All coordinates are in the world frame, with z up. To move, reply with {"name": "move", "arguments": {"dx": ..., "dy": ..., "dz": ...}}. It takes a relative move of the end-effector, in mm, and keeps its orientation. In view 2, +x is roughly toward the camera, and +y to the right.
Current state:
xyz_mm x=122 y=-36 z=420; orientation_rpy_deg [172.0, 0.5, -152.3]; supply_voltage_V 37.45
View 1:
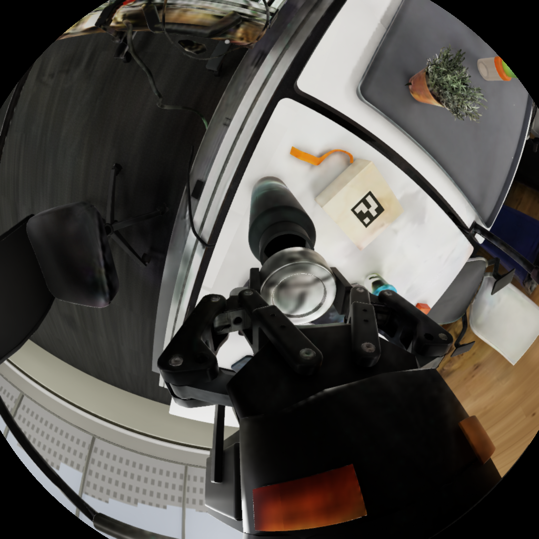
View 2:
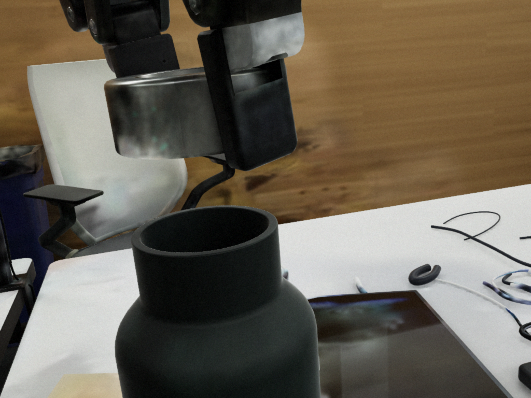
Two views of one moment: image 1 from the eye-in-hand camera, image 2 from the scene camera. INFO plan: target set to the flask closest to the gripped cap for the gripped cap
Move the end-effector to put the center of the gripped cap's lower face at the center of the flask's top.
{"name": "move", "arguments": {"dx": 4, "dy": -3, "dz": -29}}
